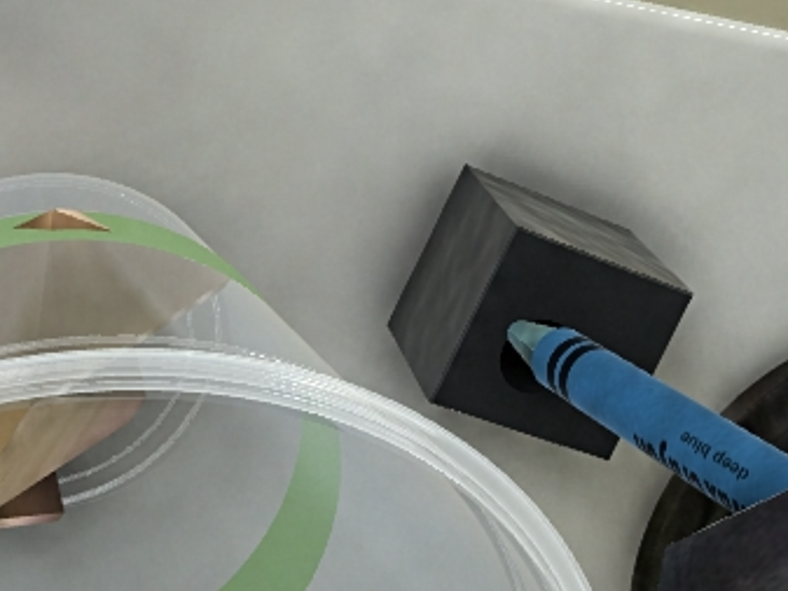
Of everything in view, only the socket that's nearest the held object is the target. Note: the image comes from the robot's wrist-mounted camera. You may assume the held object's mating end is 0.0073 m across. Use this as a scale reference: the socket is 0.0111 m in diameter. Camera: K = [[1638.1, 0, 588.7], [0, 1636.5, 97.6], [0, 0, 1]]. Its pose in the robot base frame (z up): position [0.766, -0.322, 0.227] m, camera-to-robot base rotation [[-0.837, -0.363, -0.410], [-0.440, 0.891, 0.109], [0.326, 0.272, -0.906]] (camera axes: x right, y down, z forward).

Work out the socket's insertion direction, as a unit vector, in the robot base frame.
[0.00, 0.00, -1.00]
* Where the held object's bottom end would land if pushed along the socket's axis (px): (502, 310)
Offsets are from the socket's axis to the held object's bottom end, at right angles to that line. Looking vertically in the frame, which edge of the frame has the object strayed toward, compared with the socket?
The top edge
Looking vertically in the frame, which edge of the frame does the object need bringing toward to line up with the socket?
The bottom edge
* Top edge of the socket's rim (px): (538, 320)
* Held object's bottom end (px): (517, 332)
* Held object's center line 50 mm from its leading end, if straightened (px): (653, 522)
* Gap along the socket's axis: 8 mm
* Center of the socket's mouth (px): (538, 357)
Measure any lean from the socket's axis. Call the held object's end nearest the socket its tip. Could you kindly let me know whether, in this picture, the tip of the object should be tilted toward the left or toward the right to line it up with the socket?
The tip should be tilted toward the right.
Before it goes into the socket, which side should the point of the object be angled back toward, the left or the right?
It should be angled back toward the right.
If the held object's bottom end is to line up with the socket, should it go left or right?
Right
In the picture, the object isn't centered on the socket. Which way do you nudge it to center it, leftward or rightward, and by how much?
Rightward, 5 mm
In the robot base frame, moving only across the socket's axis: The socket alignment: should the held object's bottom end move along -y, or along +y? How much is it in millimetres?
+y, 5 mm
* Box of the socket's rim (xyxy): [500, 320, 576, 393]
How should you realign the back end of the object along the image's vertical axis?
Tilt it down
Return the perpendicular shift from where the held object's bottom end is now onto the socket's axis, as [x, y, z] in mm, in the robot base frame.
[-8.2, 4.6, 0.0]
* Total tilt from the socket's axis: 11°
